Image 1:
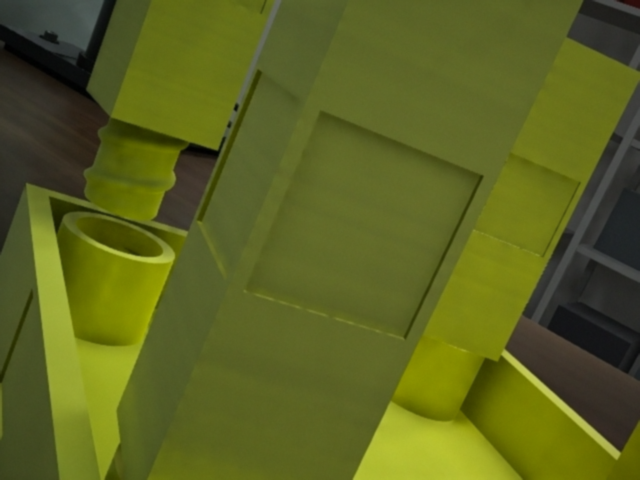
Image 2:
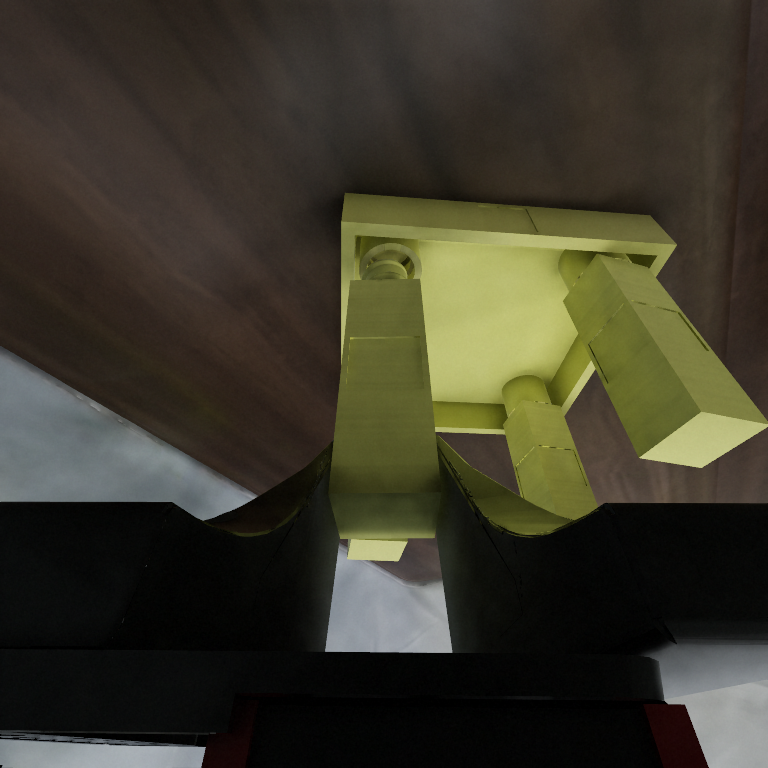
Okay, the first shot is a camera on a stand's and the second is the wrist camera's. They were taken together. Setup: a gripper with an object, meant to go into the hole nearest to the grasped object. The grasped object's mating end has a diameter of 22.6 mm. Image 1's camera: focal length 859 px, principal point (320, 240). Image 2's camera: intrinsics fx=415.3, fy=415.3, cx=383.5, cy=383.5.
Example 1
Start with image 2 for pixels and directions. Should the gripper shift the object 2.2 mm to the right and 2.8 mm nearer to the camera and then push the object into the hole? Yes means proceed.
No. That move goes the wrong way. Shift the object 2.2 mm to the right and 2.8 mm further from the camera. Then guide it straight in.
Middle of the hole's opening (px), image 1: (120, 236)
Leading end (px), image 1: (120, 205)
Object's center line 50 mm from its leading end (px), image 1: (182, 32)
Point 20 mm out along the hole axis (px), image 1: (145, 170)
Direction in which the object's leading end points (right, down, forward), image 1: [-0.38, 0.90, 0.21]
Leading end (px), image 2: (386, 276)
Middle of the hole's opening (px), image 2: (390, 271)
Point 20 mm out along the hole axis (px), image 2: (391, 295)
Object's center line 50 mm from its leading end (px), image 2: (386, 344)
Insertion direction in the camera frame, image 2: [-0.01, -0.75, 0.67]
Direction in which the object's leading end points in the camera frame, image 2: [0.00, -0.74, 0.68]
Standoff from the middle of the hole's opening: 7.8 mm
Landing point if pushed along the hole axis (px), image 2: (386, 267)
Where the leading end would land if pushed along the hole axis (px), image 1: (110, 231)
